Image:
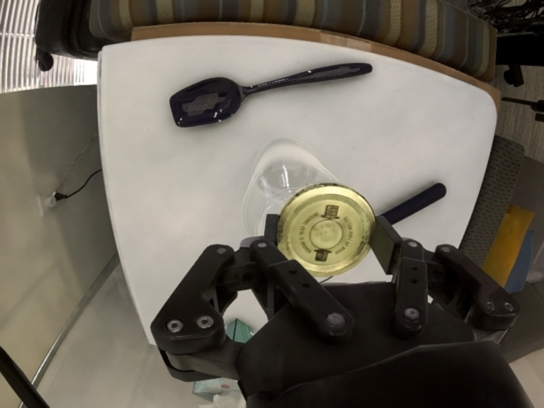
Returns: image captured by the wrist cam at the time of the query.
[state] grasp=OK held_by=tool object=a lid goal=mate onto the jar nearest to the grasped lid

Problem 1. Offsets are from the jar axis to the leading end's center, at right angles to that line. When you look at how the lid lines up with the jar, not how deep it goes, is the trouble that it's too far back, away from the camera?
No
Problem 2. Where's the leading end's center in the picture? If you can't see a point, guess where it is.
(324, 228)
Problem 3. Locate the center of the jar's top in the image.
(297, 236)
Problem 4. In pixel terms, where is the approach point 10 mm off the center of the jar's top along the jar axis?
(298, 243)
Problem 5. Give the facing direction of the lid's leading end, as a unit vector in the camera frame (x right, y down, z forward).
[0.03, -0.36, 0.93]
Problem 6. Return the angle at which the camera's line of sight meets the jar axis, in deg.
31°
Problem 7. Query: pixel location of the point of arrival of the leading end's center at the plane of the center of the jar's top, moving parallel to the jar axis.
(323, 223)
